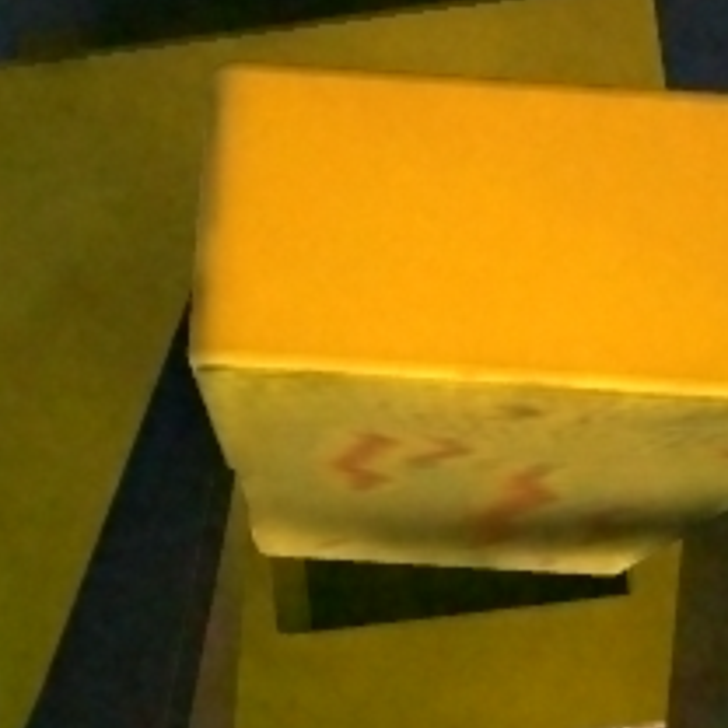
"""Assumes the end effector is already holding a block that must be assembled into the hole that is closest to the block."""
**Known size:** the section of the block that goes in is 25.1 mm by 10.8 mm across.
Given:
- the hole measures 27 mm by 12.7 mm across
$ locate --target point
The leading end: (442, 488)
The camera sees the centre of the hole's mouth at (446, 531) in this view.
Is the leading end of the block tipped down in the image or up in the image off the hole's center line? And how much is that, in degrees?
up, 1 deg
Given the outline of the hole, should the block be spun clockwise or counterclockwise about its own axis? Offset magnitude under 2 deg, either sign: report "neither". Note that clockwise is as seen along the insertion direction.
counterclockwise
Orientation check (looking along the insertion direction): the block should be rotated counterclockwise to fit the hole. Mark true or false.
True
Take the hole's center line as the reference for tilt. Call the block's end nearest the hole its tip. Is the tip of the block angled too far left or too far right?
Too far left
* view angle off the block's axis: 7 deg
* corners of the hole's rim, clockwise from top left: (260, 470), (614, 426), (636, 593), (277, 636)
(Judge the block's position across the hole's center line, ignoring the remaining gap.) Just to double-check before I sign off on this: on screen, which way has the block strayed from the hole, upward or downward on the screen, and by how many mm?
Upward, 1.7 mm
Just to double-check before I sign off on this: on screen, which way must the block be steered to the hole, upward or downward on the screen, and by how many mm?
Downward, 1.7 mm
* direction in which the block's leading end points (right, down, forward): [-0.05, 0.15, 0.99]
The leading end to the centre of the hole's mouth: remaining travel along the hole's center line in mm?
Unclear when looking along the axis: probably 4 to 21 mm. A side view would help.
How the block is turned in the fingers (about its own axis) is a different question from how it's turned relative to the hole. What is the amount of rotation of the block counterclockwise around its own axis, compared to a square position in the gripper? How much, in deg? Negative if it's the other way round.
1
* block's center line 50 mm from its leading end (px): (502, 363)
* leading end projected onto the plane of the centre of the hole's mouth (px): (453, 508)
